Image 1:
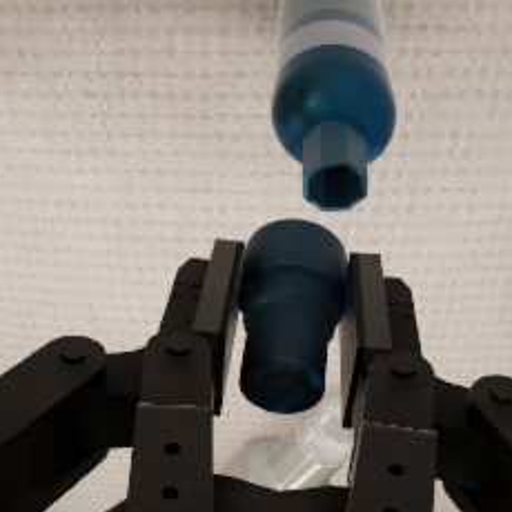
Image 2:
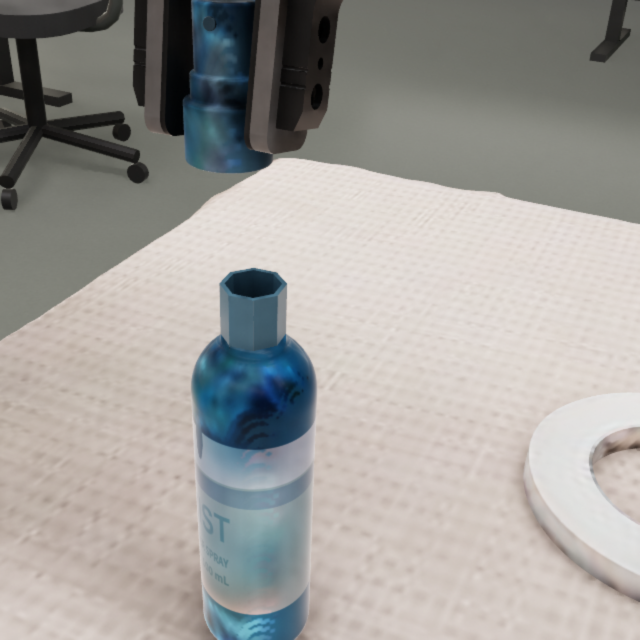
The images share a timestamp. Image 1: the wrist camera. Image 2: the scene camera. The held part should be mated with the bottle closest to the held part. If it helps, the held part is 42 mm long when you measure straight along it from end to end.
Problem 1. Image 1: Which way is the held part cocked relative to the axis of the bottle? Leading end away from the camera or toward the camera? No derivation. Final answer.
Away
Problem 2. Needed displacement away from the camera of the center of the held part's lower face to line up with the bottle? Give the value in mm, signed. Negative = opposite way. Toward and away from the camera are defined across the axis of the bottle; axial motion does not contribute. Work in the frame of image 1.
6
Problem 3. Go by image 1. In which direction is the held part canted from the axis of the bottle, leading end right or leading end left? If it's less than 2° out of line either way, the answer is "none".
none
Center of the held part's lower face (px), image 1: (296, 256)
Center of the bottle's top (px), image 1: (335, 187)
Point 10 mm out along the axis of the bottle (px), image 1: (335, 211)
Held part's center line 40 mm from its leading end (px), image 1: (287, 385)
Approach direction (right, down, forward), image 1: [0.09, -0.51, 0.86]
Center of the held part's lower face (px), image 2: (229, 161)
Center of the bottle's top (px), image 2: (253, 283)
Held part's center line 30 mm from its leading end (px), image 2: (228, 47)
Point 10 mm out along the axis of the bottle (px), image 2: (253, 251)
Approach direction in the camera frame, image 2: [-0.03, 0.86, 0.51]
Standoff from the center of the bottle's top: 33 mm
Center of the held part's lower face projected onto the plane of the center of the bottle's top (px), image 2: (231, 267)
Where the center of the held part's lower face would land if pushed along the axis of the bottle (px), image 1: (299, 170)
